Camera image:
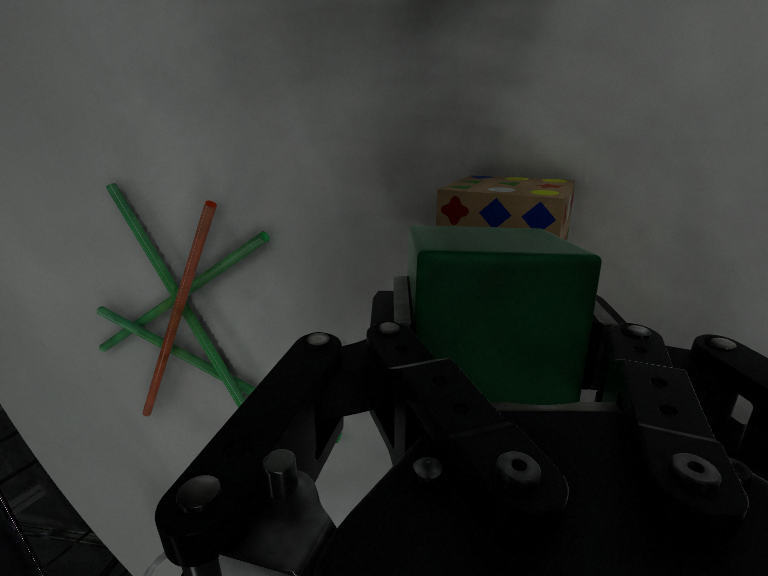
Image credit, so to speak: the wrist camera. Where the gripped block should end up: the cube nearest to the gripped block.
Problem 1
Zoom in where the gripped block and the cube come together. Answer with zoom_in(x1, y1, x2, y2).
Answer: zoom_in(310, 120, 600, 410)
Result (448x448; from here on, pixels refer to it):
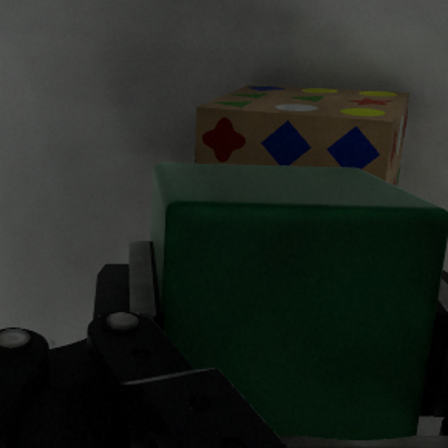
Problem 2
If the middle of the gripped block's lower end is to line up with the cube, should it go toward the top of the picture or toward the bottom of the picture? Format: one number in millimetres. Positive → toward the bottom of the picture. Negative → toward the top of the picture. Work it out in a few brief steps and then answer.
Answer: Leading end at (249, 263), cube at (282, 207)
Gap along the axis ≈ 32.6 mm
Pushed straight on, it lands at (278, 225)
Its miss has a component of 18.5 px toward the bottom of the picture
Scale that way ≈ 3.36 px/mm
Offset = 18.5 / 3.36 = 5.5 mm
=> -5.5
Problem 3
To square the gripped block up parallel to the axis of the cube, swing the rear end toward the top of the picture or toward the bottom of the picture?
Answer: down
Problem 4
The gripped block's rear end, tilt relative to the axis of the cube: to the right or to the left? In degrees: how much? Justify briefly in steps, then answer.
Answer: Leading end at (249, 263)
30 mm back along its center line: (274, 304)
If it were straight, that would be at (212, 311)
The difference has a component of 59.0 px to the right
At about 4.73 px/mm, that's 59.0 / 4.73 = 12.5 mm
Its rear end leans asin(12.5 / 30) = 25° that way, so its leading end points to the left
=> 25° right
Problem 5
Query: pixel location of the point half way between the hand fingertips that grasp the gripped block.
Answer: (255, 277)
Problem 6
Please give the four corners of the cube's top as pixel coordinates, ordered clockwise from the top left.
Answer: (194, 107), (395, 119), (370, 309), (189, 279)
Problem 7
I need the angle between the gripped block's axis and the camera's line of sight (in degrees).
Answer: 19
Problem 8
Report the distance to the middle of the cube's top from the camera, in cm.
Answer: 20.9 cm
